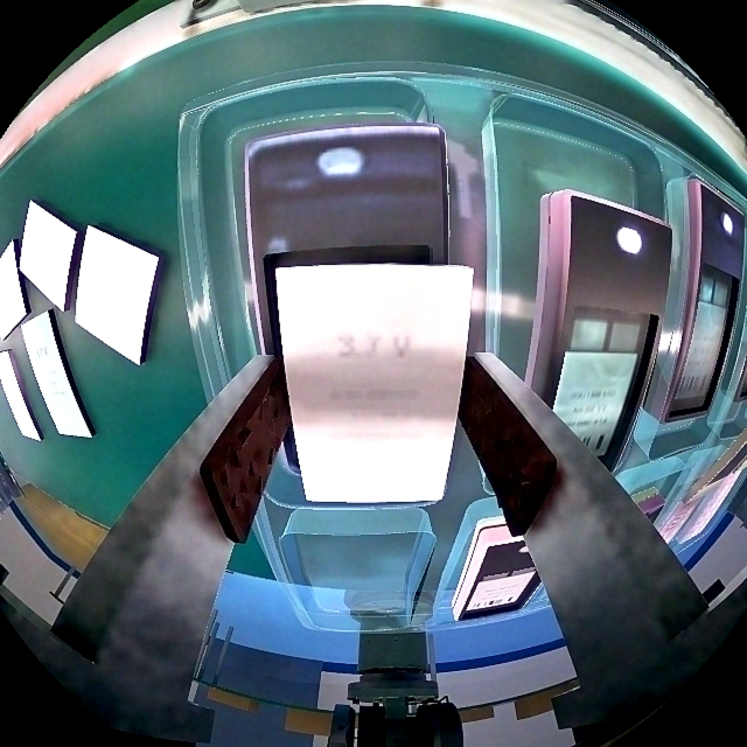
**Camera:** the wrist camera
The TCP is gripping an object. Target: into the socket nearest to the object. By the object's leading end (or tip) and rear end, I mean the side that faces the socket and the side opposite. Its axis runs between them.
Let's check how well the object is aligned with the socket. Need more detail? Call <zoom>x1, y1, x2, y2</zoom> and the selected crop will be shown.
<zoom>180, 150, 550, 520</zoom>
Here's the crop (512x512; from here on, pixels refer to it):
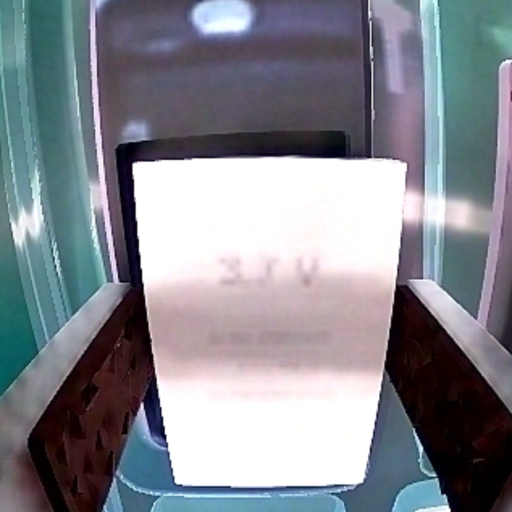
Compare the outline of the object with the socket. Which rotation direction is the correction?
Counterclockwise
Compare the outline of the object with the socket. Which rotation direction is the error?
Clockwise
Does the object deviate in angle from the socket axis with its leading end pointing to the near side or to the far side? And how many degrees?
near side, 1°
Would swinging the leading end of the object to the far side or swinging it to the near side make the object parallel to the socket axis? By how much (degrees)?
far side, 1°
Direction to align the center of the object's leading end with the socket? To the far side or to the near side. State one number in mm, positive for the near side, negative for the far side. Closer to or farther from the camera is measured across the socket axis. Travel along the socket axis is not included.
2.1
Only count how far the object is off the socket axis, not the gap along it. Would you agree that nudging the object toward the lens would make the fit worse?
No
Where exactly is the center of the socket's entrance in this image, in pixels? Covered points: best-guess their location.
(238,310)
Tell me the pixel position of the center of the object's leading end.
(269,344)
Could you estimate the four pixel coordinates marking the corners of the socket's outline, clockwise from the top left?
(113,142), (352,128), (340,440), (160,440)
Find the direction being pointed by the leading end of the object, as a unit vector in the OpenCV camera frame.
[-0.01, -0.41, 0.91]
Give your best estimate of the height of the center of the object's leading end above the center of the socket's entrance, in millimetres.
8.7 mm
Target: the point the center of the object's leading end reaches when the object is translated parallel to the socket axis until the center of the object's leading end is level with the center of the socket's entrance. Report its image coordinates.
(270,323)
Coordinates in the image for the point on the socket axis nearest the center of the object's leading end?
(234,329)
